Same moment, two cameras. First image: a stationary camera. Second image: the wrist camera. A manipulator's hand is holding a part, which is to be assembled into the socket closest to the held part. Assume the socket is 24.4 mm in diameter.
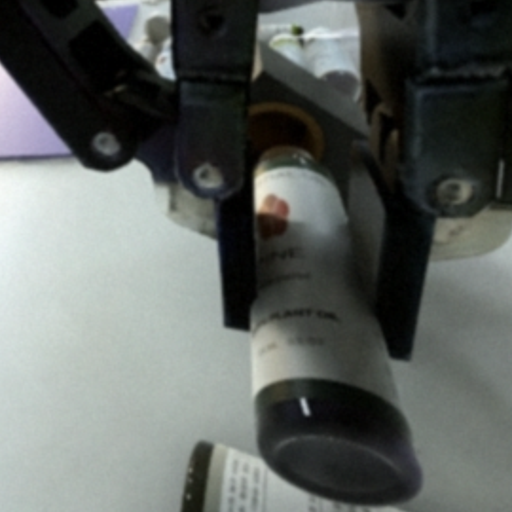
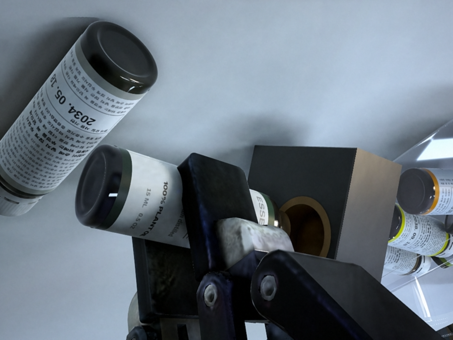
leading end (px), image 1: [286, 166]
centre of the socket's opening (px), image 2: [297, 237]
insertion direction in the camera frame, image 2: [0.78, 0.21, 0.59]
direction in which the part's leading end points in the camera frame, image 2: [0.78, 0.27, 0.56]
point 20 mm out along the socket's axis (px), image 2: [256, 229]
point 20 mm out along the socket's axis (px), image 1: [278, 185]

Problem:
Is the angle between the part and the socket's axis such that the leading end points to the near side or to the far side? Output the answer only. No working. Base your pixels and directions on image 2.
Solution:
near side

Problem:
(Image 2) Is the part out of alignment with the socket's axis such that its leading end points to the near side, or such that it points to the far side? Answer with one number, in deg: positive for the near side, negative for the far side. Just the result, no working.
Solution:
2

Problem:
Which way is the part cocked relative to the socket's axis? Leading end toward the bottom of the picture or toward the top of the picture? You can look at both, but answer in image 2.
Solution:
down

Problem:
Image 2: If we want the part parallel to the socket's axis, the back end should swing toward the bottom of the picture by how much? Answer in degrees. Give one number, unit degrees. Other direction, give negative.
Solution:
3
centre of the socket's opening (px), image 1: [272, 144]
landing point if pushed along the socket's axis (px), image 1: [283, 151]

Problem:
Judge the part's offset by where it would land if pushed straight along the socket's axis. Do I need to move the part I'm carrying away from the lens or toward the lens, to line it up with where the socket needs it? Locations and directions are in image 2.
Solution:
I need to move it toward the lens.

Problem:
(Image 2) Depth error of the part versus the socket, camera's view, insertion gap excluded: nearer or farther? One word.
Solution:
farther
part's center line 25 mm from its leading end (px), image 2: [219, 217]
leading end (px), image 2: [274, 231]
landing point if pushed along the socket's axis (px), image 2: [289, 234]
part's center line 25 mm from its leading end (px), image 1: [297, 233]
